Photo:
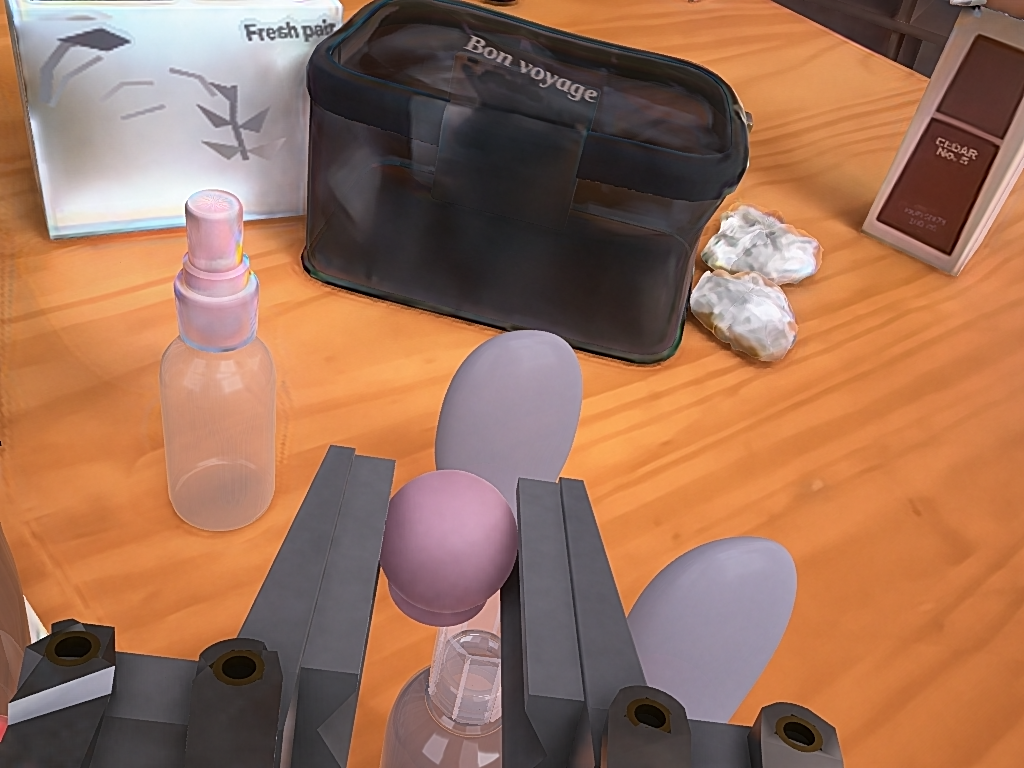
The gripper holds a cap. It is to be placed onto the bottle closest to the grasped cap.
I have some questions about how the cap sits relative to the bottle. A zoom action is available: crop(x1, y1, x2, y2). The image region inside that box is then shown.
crop(280, 430, 610, 760)
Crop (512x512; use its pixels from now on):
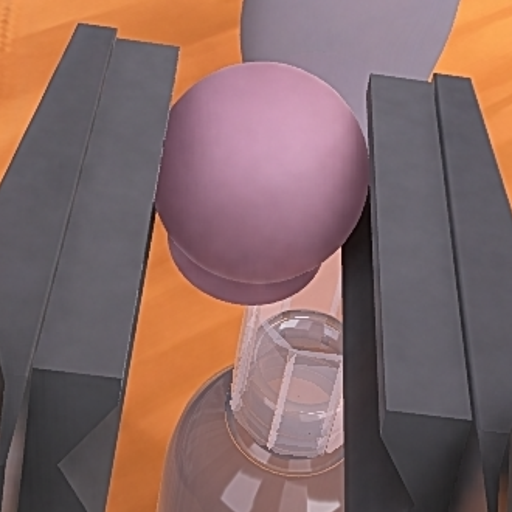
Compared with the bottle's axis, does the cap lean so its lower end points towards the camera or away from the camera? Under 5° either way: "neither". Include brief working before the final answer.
If it were straight, the cap would be seen about 38° from end-on
It's seen about 37° from end-on
Its top leans 38 - 37 = 1° towards the camera, so its lower end points away from the camera
Final answer: neither
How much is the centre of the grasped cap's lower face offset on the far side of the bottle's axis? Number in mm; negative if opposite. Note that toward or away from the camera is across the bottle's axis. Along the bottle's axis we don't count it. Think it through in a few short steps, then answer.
Lower end at [246, 239], bottle at [321, 300]
Gap along the axis ≈ 4.6 mm
Pushed straight on, it lands at [242, 262]
Its miss has a component of 19.8 px away from the camera
Scale that way ≈ 6.71 px/mm
Offset = 19.8 / 6.71 = 3.0 mm
Final answer: 3.0
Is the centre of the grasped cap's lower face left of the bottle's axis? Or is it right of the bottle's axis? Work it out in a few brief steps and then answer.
Lower end at [246, 239], bottle at [321, 300]
Gap along the axis ≈ 4.6 mm
Pushed straight on, it lands at [242, 262]
Its miss has a component of 85.7 px left
Scale that way ≈ 8.14 px/mm
Offset = 85.7 / 8.14 = 10.5 mm
Final answer: left
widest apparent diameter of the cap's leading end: 158 px
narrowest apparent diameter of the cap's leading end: 128 px
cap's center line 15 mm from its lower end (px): [262, 160]
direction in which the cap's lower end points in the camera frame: [-0.17, 0.74, 0.65]
